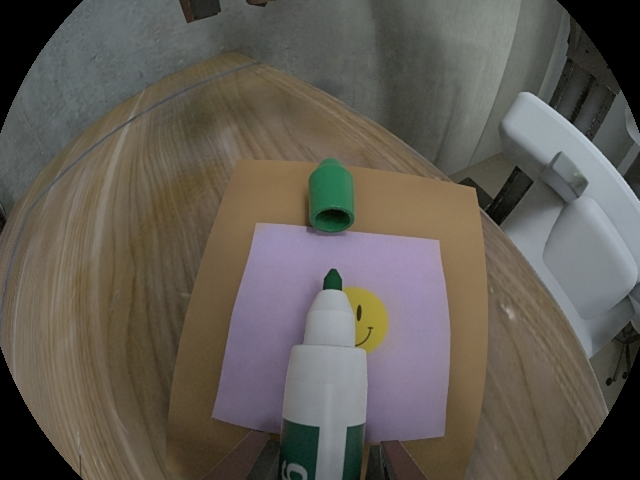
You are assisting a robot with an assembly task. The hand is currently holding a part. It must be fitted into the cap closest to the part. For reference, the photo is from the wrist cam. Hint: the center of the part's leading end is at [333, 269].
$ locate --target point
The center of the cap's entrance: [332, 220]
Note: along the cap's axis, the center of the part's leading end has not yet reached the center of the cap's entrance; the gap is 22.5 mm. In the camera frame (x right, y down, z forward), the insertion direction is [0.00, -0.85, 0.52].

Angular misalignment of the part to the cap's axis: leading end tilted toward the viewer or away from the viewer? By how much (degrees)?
3 degrees away

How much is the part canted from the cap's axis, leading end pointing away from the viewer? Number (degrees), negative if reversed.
3

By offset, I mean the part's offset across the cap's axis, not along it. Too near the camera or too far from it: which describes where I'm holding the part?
Too near the camera.

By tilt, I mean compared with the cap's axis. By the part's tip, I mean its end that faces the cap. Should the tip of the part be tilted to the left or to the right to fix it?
The tip should be tilted to the left.

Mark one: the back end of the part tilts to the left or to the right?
left
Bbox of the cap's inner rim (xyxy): [314, 209, 350, 230]
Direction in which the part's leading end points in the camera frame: [0.07, -0.83, 0.56]
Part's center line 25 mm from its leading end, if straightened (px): [335, 366]
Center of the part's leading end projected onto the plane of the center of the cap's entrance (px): [331, 204]
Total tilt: 5 degrees
